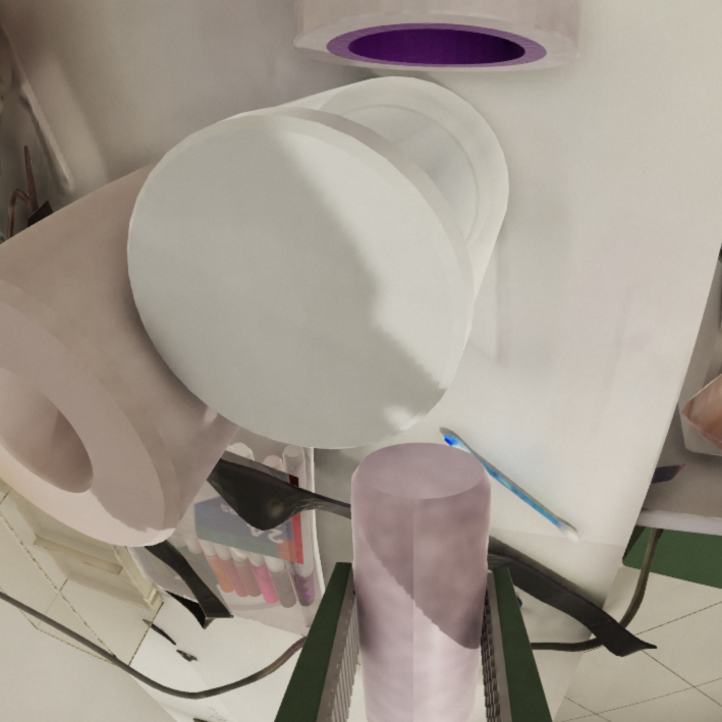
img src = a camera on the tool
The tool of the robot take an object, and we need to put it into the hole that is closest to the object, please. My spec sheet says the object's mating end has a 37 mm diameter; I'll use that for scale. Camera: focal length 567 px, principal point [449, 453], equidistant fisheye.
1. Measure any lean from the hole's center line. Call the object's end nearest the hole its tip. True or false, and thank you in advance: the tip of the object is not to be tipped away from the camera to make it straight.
True

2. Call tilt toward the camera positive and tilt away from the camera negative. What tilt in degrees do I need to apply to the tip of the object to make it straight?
+4°

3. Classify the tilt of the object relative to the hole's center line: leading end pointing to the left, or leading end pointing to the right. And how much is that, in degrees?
0 degrees

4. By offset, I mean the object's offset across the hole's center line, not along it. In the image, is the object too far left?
Yes

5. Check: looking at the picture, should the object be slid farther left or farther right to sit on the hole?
Farther right

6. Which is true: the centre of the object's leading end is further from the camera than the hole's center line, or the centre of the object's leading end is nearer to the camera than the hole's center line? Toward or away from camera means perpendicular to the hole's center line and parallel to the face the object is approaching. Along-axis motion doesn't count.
nearer

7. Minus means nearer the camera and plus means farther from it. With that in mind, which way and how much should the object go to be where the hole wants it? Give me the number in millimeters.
+4.1 mm

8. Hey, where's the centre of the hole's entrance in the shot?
[436, 49]

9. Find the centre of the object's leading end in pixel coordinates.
[421, 467]

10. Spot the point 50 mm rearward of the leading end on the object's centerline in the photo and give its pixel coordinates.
[419, 615]

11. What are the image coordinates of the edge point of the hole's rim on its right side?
[524, 54]

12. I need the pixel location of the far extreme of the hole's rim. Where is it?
[435, 64]

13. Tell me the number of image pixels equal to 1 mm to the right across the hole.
4.6

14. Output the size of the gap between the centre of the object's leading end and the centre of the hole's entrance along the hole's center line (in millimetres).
101.1 mm

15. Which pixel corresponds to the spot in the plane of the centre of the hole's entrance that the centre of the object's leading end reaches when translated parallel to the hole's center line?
[432, 45]
